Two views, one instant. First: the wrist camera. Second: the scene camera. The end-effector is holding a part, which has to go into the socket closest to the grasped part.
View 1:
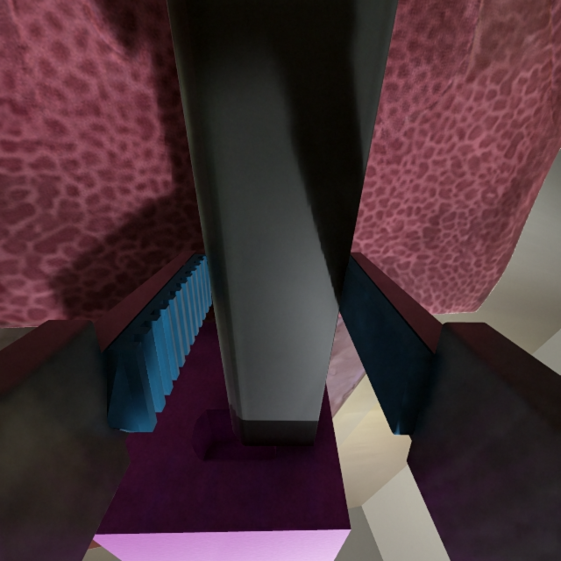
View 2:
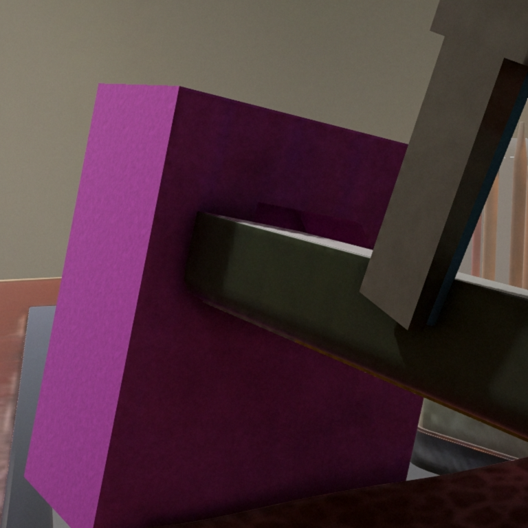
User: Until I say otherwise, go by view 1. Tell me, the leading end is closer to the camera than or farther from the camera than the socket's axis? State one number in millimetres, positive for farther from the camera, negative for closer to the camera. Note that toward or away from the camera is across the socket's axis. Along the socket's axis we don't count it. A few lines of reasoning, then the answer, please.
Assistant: View 1: leading end at (272, 422), socket at (234, 433)
View 2: leading end at (251, 264), socket at (311, 256)
Let g be the gap along the axis, d the offset away from view 1's camera, and s the offset to the right in view 1
s ≈ 19.3 mm
In view 1 it looks -0.2 mm out along the axis: 0.45 g + 0.89 d - 0.12 s = -0.2
In view 2 it looks 6.5 mm across the axis (down is positive): 0.98 d + 0.22 s = 6.5
Solving: g = 0.2 mm, d = 2.3 mm
Final answer: 2.3
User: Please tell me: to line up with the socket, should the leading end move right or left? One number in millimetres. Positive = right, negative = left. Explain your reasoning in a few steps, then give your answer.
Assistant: Leading end at (272, 422), socket at (234, 433)
Gap along the axis ≈ 0.2 mm
Pushed straight in, it lands at (272, 423)
Its miss has a component of 38.7 px right
Scale that way ≈ 2.0 px/mm
Offset = 38.7 / 2.0 = 19.4 mm
Final answer: -19.4
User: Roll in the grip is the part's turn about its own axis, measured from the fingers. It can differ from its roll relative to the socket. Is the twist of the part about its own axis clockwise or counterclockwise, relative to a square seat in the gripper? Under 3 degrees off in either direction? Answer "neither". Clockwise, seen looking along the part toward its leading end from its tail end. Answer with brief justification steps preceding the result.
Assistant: Across its leading end, its midline runs from (233, 422) to (311, 423)
Square in the fingers, that would run from (233, 422) to (311, 422)
So it's rolled about 0°
Final answer: neither
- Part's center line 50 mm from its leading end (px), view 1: (273, 359)
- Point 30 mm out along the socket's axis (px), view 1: (229, 399)
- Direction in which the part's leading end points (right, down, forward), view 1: [-0.02, 0.81, 0.58]
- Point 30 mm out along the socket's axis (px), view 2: (373, 274)
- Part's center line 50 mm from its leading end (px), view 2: (356, 299)
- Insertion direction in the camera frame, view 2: [-0.50, -0.16, 0.85]
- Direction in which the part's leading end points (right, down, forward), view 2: [-0.50, -0.16, 0.85]
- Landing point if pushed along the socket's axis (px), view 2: (251, 264)
